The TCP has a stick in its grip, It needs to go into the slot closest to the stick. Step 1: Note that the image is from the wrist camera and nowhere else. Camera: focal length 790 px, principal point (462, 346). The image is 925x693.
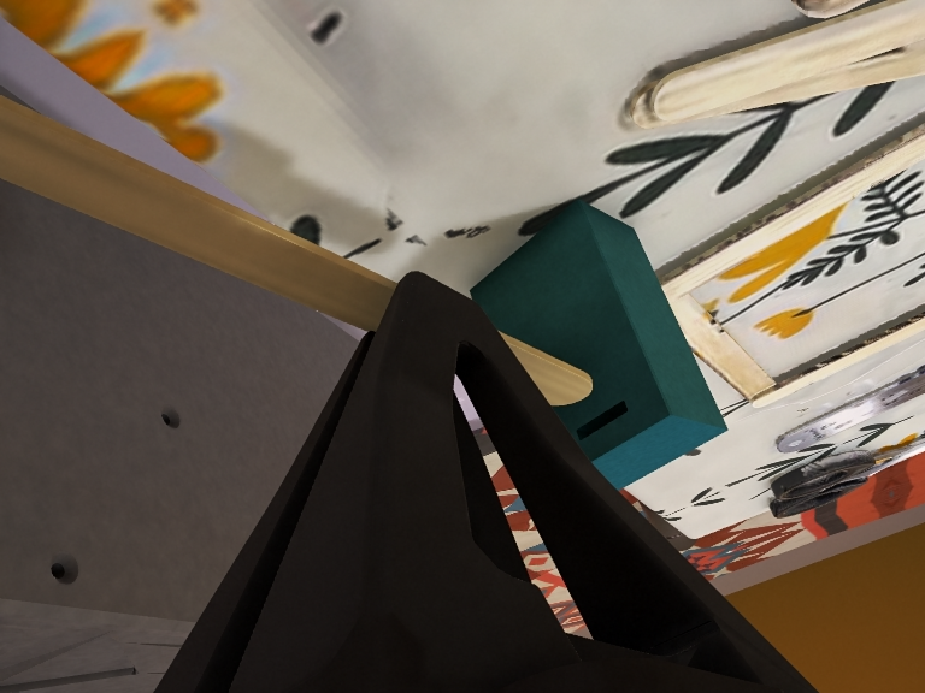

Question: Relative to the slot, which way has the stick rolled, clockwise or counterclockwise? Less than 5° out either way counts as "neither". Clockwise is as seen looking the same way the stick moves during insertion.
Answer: Clockwise
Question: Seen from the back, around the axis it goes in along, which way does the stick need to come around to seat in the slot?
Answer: Counterclockwise
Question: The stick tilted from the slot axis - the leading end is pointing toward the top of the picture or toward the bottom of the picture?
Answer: Down
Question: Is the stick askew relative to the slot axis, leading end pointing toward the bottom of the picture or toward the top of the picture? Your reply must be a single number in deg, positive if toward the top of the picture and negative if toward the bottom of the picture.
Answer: -7.1
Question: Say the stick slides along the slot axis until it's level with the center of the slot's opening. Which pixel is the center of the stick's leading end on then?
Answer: (611, 404)
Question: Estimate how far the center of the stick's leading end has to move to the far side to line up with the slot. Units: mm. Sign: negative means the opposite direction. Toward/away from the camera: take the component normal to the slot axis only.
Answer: 1
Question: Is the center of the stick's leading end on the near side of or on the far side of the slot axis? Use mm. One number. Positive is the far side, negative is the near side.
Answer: -1
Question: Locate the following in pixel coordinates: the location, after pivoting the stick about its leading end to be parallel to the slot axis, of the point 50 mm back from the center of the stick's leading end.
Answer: (372, 343)
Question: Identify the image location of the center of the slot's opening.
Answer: (601, 420)
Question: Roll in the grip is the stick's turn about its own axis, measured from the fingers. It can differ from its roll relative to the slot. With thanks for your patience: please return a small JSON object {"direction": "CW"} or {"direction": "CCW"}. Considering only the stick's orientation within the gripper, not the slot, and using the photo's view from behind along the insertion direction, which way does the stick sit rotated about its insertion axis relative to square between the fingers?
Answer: {"direction": "CW"}
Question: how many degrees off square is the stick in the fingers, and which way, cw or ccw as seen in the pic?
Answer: 11.0° cw
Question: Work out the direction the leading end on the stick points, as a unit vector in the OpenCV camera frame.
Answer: [0.75, 0.33, 0.57]
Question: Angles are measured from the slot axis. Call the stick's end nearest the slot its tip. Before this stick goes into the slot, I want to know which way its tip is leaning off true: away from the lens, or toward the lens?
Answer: Toward the lens
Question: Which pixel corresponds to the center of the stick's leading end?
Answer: (580, 396)
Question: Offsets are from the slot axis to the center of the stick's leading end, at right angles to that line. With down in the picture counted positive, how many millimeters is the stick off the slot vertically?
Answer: -4 mm
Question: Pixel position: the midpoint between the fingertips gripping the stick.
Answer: (420, 317)
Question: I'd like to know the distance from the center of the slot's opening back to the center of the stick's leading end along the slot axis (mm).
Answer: 10 mm
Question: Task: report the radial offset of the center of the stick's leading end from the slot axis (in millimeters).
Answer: 4 mm
